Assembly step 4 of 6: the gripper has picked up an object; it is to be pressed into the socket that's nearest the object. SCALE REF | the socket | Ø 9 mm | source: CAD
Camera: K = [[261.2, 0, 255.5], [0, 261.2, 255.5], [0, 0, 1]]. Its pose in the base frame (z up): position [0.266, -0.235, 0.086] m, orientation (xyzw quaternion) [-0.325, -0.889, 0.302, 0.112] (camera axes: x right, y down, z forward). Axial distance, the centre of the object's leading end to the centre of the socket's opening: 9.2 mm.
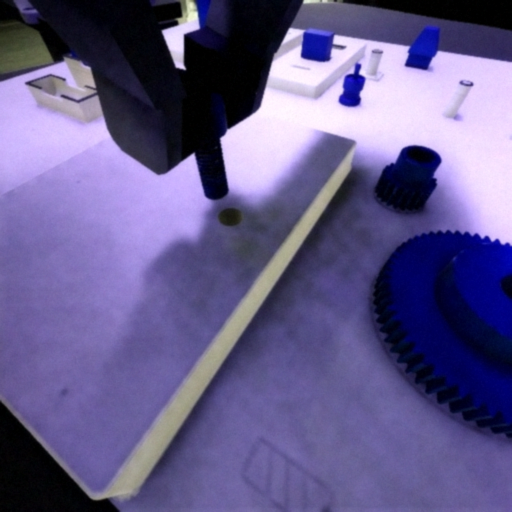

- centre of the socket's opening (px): (230, 216)
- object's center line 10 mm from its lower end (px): (211, 165)
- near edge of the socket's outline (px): (231, 225)
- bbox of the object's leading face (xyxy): [204, 185, 228, 200]
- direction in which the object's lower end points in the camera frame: [0.06, 0.65, 0.76]
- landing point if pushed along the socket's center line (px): (219, 213)
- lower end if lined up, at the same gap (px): (228, 196)
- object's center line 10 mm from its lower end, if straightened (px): (212, 166)
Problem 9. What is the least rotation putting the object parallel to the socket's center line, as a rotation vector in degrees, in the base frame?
[-4, -1, 0]
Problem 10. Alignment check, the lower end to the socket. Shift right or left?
right
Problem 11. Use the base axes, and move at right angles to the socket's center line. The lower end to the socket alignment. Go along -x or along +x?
-x
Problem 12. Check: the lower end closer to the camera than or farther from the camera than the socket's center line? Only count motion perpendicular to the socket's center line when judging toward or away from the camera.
farther
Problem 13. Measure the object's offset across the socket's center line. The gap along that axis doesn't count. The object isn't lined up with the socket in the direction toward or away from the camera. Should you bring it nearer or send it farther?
Nearer
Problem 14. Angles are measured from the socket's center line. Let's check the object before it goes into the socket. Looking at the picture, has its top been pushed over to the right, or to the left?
Left
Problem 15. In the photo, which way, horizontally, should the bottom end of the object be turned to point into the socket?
Left
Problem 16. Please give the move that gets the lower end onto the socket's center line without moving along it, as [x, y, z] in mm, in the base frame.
[-2.0, 4.0, 0.0]
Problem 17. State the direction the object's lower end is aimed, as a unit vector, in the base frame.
[-0.01, 0.07, -1.00]
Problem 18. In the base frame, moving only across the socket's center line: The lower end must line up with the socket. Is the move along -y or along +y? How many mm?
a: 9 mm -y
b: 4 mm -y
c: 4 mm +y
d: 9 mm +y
c
